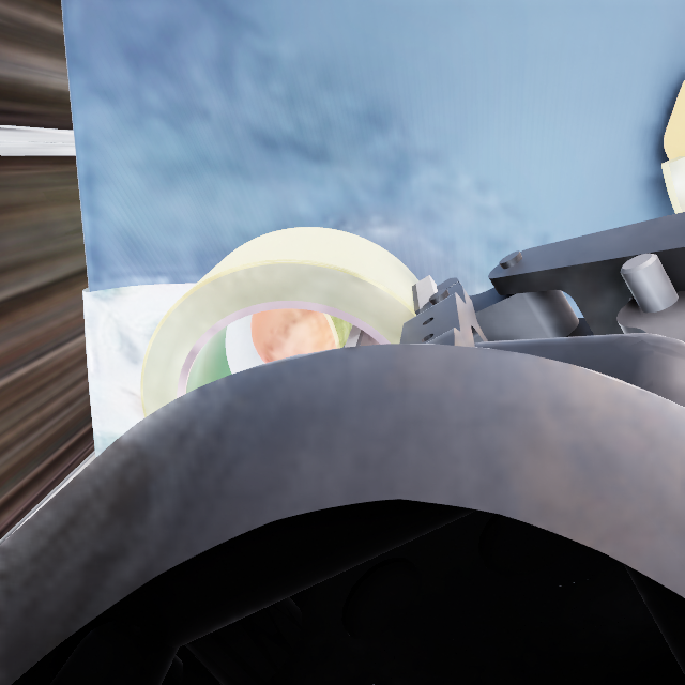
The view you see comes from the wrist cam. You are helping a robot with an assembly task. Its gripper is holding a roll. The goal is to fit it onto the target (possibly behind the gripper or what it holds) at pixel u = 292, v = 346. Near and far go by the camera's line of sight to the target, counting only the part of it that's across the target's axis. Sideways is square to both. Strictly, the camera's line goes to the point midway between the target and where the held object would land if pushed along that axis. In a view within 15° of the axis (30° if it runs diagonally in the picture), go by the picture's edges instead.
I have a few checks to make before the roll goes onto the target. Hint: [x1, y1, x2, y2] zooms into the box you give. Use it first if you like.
[120, 170, 460, 510]
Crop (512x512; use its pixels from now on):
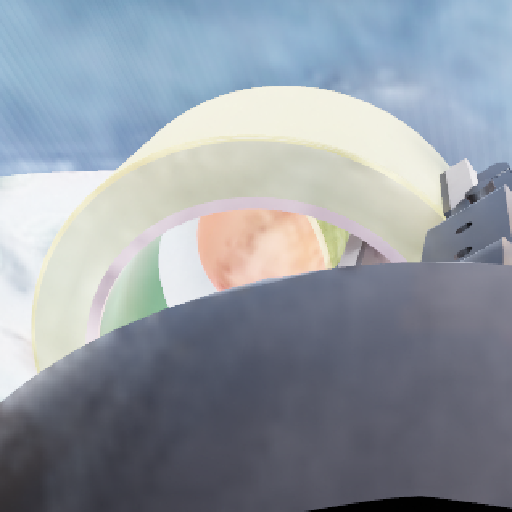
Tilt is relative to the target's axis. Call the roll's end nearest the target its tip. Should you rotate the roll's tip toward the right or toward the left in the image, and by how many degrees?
Toward the right, 4°
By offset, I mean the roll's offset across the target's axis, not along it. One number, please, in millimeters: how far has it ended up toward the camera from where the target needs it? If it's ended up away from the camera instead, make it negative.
+4.8 mm
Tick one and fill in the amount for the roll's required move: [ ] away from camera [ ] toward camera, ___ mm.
Away from camera, 4.8 mm
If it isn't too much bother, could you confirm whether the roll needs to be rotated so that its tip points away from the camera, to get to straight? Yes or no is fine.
Yes
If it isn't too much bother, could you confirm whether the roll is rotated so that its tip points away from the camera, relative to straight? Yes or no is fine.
No
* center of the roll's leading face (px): (292, 276)
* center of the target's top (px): (260, 265)
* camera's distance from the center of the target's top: 21.1 cm
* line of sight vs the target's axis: 24°
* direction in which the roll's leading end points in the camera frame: [0.06, -0.41, 0.91]
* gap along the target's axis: 7.4 mm
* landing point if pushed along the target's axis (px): (296, 266)
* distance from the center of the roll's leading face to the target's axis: 10.5 mm
